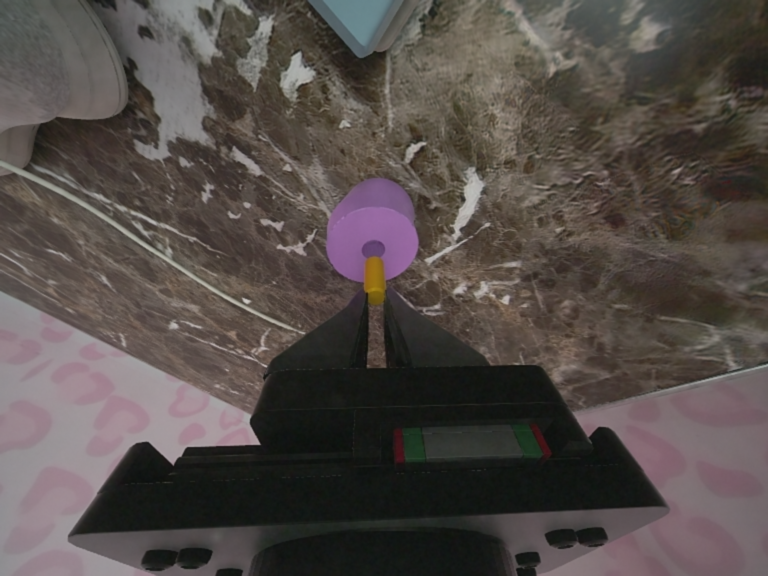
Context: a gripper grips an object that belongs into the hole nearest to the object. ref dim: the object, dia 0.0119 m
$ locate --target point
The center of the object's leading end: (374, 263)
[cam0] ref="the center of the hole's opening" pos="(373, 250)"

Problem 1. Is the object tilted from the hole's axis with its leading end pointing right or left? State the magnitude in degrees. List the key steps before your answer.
Leading end at (374, 263)
30 mm back along its center line: (375, 295)
If it were straight, that would be at (380, 299)
The difference has a component of 3.8 px left
At about 1.9 px/mm, that's 3.8 / 1.9 = 2.0 mm
Its back end leans asin(2.0 / 30) = 4° that way, so its leading end points right
=> 4 degrees right
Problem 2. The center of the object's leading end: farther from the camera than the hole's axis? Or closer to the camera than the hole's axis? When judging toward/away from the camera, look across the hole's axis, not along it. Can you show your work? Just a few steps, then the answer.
Leading end at (374, 263), hole at (373, 250)
Gap along the axis ≈ 8.2 mm
Pushed straight in, it lands at (372, 255)
Its miss has a component of 5.3 px farther from the camera
Scale that way ≈ 1.27 px/mm
Offset = 5.3 / 1.27 = 4.2 mm
=> Farther
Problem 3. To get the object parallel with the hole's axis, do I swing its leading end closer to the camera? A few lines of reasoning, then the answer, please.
If it were straight, the object would be seen about 40° from end-on
It's seen about 33° from end-on
Its back end leans 40 - 33 = 7° closer to the camera, so its leading end points farther from the camera
=> Yes
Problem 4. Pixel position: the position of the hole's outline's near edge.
(371, 240)
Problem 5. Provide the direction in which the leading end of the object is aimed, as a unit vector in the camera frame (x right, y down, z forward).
[-0.05, -0.63, 0.78]
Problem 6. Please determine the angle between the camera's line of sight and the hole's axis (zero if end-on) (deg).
37
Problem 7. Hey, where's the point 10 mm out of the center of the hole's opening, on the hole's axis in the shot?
(375, 260)
